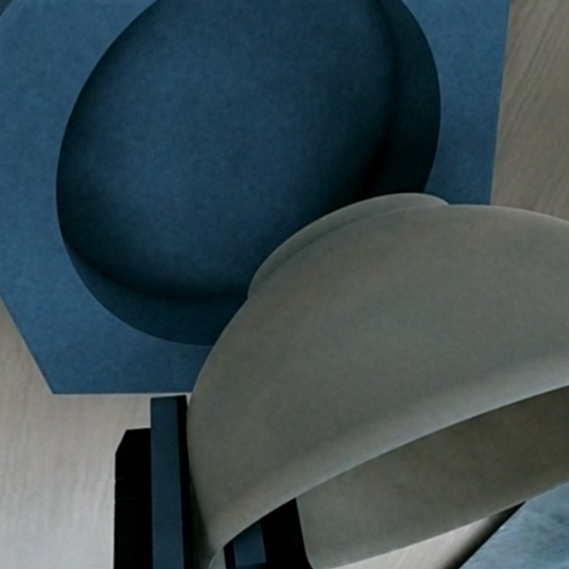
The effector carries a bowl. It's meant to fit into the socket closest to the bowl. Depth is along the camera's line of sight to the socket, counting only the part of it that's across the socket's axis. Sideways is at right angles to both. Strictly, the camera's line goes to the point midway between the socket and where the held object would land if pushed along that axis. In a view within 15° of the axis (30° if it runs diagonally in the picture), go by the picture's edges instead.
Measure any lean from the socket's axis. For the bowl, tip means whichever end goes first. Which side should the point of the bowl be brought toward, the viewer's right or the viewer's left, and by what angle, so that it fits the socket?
The viewer's left, 15°

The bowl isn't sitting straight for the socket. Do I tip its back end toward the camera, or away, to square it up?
Toward

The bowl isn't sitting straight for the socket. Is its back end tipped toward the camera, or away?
Away

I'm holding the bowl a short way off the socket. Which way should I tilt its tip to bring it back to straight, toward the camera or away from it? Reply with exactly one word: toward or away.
away

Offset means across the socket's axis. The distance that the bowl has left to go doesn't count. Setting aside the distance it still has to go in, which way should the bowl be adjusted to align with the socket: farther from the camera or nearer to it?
Nearer

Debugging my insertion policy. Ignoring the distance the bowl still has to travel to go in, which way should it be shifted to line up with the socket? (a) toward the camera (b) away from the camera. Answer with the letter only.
a

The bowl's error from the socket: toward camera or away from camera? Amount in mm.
Away from camera, 27 mm.

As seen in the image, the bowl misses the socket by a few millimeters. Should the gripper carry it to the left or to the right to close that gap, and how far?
To the left, 3 mm
